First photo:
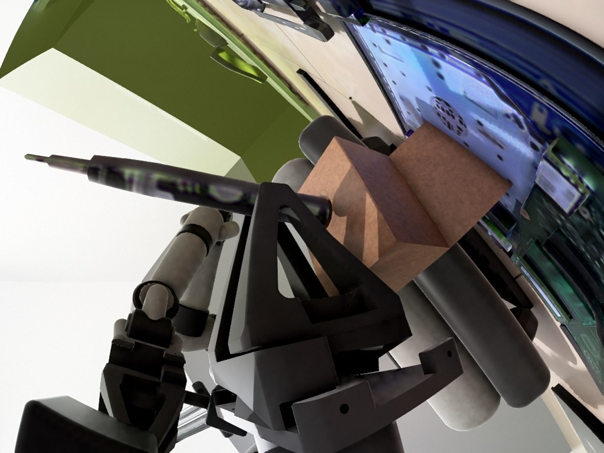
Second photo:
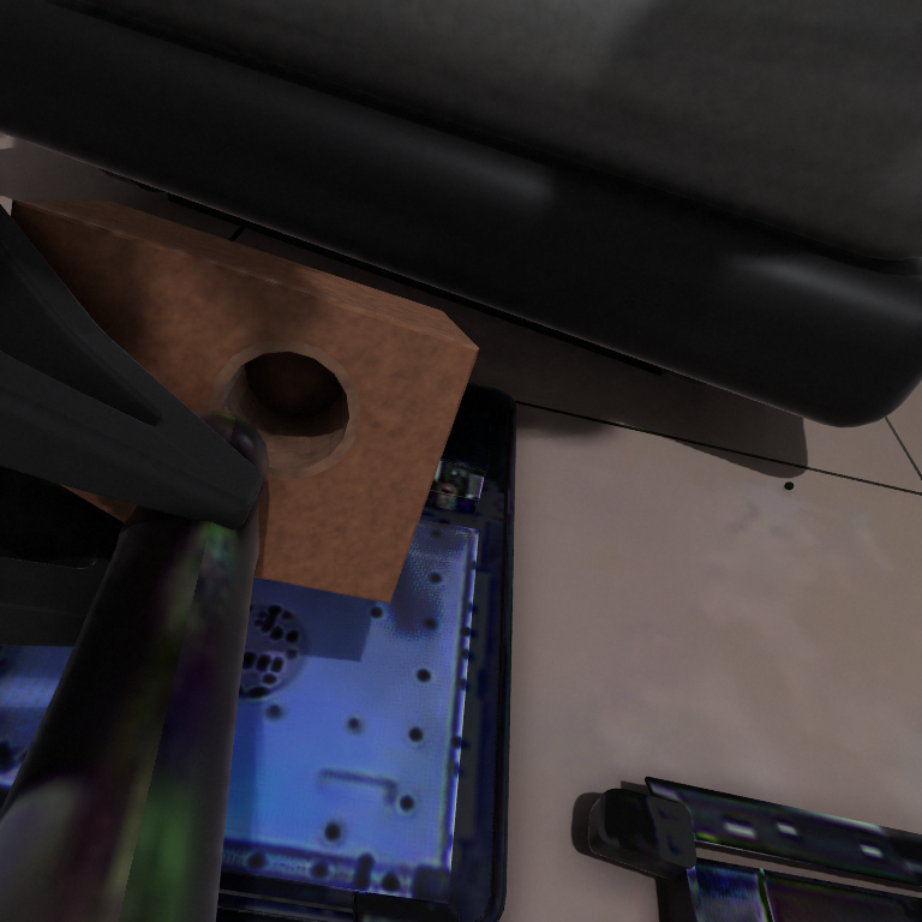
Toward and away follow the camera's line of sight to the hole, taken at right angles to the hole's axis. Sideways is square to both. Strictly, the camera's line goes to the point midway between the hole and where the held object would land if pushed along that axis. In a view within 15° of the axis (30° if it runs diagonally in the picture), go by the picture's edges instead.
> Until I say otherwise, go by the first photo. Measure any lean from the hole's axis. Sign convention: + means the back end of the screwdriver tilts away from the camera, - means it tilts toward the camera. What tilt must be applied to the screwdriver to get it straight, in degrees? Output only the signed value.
-3
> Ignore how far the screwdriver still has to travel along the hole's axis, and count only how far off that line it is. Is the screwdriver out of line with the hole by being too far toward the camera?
Yes
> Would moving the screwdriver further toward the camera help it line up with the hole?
No
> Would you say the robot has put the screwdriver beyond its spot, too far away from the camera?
No
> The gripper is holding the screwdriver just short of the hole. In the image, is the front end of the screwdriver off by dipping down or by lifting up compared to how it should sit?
down
